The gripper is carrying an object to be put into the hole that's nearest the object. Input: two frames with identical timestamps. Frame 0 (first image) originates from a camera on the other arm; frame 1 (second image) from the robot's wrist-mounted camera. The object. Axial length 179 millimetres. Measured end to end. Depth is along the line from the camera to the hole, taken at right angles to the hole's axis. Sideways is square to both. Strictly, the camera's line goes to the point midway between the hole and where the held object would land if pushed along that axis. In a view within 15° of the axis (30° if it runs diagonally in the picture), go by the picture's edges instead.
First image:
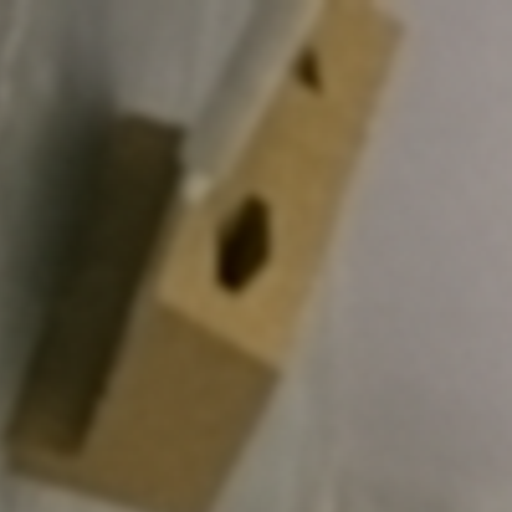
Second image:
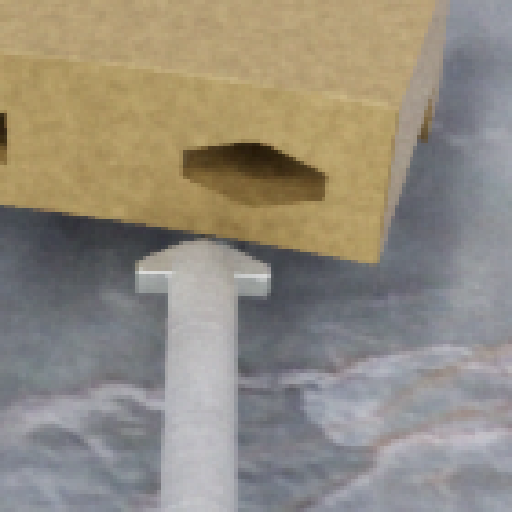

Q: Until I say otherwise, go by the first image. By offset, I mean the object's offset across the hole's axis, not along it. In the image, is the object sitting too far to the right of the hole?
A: No
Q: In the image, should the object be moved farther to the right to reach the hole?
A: Yes
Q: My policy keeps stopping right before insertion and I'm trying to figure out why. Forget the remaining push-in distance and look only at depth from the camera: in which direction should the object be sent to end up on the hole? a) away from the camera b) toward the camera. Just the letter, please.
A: b
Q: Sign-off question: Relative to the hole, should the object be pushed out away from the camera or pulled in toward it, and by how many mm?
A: In toward the camera, 4 mm
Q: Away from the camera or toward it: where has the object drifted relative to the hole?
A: Away from it
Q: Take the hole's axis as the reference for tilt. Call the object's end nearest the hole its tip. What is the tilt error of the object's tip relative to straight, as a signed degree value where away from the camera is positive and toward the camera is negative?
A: +13°
